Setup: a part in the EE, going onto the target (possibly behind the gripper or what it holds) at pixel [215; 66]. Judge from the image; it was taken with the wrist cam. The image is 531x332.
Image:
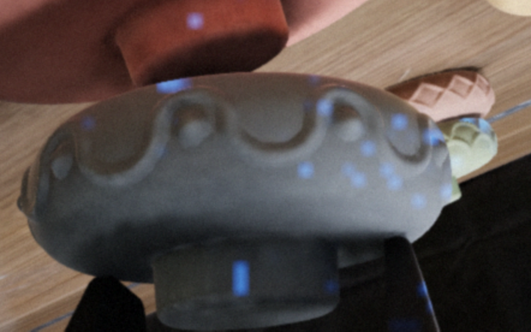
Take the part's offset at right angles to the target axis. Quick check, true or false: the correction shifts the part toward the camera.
False
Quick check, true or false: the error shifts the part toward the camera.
True
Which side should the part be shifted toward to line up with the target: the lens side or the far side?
the far side
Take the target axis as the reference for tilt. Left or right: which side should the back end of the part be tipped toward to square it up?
Right
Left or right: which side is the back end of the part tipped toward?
Left
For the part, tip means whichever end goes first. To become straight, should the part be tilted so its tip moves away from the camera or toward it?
It should be tilted so its tip moves toward the camera.
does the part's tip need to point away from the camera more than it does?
no
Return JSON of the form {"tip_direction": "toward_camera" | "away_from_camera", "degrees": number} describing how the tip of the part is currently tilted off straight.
{"tip_direction": "away_from_camera", "degrees": 8}
